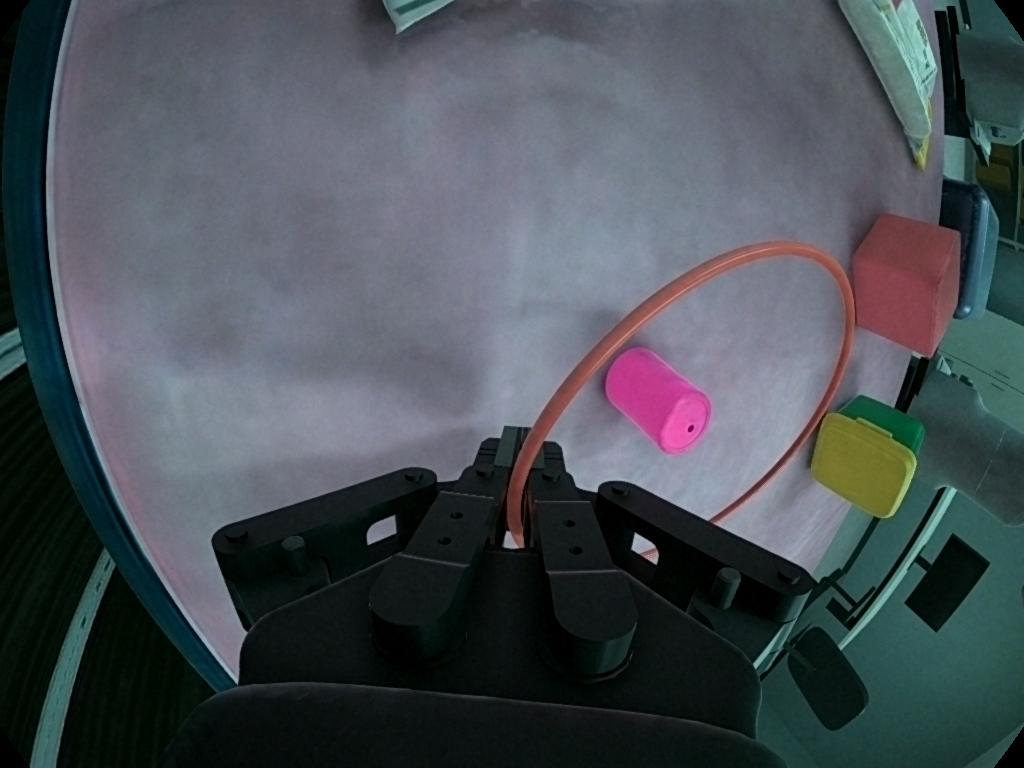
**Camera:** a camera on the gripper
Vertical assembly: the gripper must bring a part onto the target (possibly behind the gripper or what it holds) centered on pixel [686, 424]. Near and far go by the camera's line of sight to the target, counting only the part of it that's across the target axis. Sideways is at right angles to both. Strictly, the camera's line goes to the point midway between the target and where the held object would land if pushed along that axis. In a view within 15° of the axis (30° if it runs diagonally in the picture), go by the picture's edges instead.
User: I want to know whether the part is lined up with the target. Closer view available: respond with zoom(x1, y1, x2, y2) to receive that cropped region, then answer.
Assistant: zoom(440, 100, 1010, 670)
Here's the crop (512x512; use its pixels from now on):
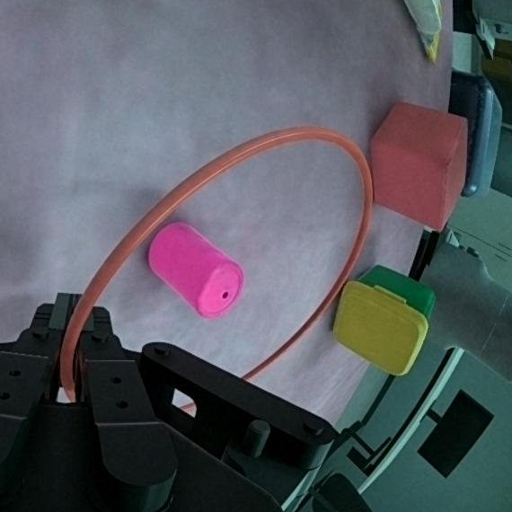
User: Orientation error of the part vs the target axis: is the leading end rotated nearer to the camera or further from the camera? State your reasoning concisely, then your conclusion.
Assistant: Leading end at (242, 307)
10 mm back along its center line: (257, 325)
If it were straight, that would be at (259, 320)
The difference has a component of 1.7 px further from the camera
At about 1.34 px/mm, that's 1.7 / 1.34 = 1.3 mm
Its rear end leans asin(1.3 / 10) = 7° that way, so its leading end points nearer to the camera
Answer: nearer
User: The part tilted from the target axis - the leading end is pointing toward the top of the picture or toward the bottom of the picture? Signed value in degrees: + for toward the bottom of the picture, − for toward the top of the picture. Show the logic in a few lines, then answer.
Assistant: Leading end at (242, 307)
10 mm back along its center line: (257, 325)
If it were straight, that would be at (259, 320)
The difference has a component of 5.4 px toward the bottom of the picture
At about 2.75 px/mm, that's 5.4 / 2.75 = 2.0 mm
Its rear end leans asin(2.0 / 10) = 12° that way, so its leading end points toward the top of the picture
Answer: -12
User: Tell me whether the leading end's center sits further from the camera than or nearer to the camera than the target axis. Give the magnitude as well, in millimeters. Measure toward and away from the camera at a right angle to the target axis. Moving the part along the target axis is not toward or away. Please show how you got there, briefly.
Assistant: Leading end at (242, 307), target at (221, 291)
Gap along the axis ≈ 20.9 mm
Pushed straight on, it lands at (209, 282)
Its miss has a component of 15.2 px nearer to the camera
Scale that way ≈ 1.45 px/mm
Offset = 15.2 / 1.45 = 10.5 mm
Answer: 10.5 mm nearer
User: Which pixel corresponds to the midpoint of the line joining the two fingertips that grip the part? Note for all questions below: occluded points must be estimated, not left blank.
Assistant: (72, 322)
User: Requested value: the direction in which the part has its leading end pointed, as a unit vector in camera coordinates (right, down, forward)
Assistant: [-0.31, -0.60, 0.74]
